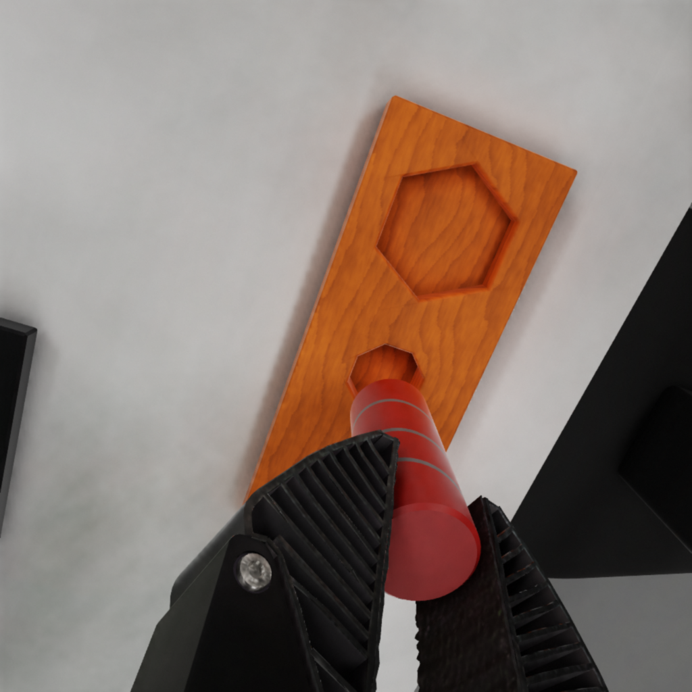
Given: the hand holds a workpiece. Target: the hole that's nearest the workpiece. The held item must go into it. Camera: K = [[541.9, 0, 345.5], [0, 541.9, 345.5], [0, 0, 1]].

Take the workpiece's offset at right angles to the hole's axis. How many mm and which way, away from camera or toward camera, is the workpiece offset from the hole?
2.0 mm toward the camera.
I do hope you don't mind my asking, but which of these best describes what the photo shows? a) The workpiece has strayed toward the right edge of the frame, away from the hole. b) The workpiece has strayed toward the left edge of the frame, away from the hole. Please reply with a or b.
b
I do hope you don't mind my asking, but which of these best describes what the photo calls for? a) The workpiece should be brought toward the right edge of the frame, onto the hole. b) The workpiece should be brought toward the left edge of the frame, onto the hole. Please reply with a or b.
a
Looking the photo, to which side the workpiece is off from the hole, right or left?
Left
